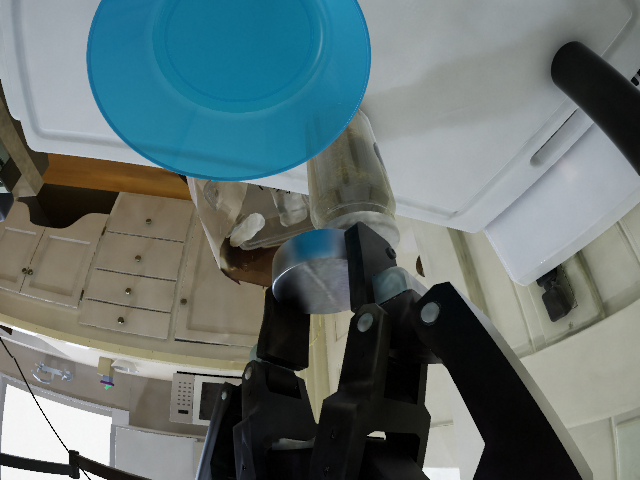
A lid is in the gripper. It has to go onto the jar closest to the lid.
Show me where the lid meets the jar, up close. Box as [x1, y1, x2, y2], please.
[170, 90, 450, 370]
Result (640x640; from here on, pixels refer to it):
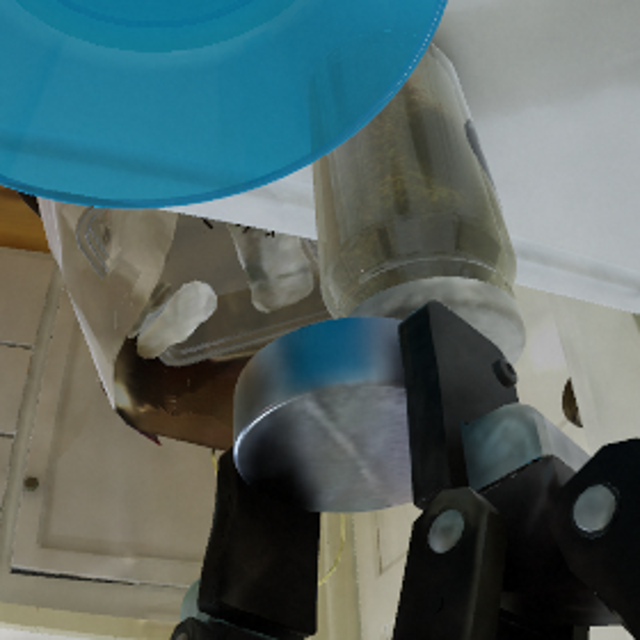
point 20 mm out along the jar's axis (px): (448, 450)
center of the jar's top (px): (433, 359)

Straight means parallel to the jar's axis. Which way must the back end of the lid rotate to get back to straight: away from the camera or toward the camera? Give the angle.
Away from the camera, 7°

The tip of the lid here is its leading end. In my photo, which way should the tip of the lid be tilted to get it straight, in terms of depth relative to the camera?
Toward the camera
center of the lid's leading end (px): (353, 394)
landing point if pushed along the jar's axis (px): (349, 359)
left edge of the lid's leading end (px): (238, 411)

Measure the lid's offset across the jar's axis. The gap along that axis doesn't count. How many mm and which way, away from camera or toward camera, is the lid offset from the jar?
4 mm toward the camera.

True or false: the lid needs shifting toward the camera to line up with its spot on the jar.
False
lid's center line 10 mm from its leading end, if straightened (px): (357, 442)
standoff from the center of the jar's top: 8 mm
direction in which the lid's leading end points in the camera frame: [-0.08, -0.76, 0.65]
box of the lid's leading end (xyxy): [235, 314, 469, 456]
